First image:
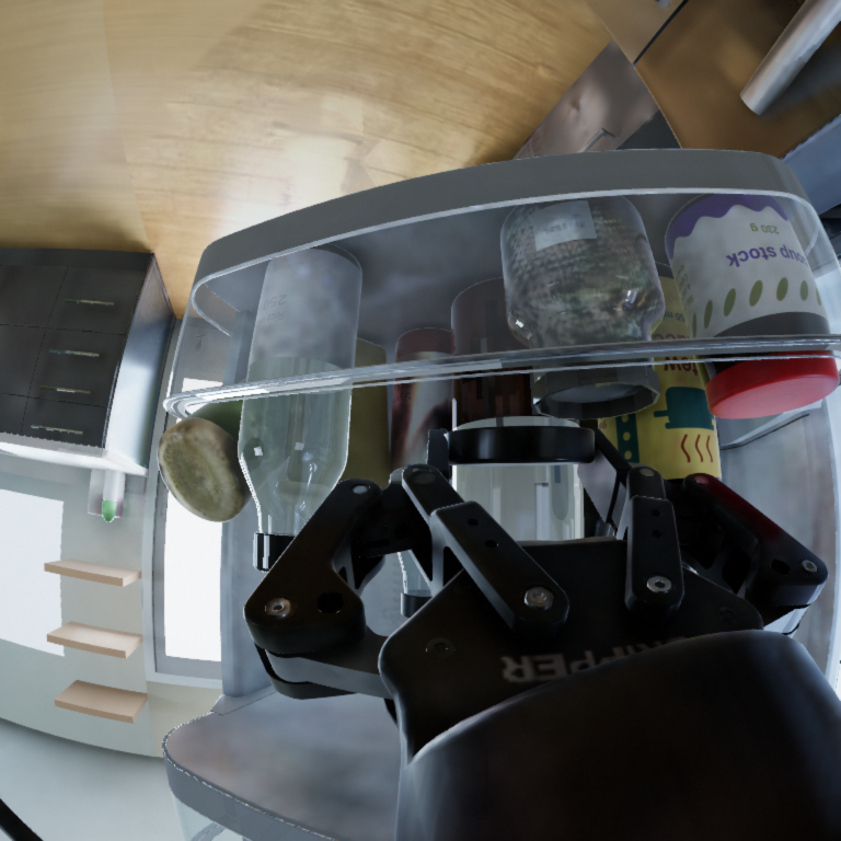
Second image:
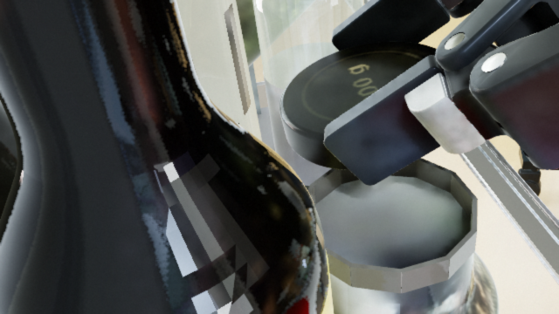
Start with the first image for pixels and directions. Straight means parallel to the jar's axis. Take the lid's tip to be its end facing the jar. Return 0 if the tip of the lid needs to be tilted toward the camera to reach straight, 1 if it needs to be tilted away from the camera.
1
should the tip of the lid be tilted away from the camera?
yes
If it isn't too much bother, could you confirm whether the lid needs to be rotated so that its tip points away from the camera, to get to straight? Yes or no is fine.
Yes
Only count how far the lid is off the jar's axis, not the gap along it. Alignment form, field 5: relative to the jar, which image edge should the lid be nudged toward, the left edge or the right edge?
Right edge
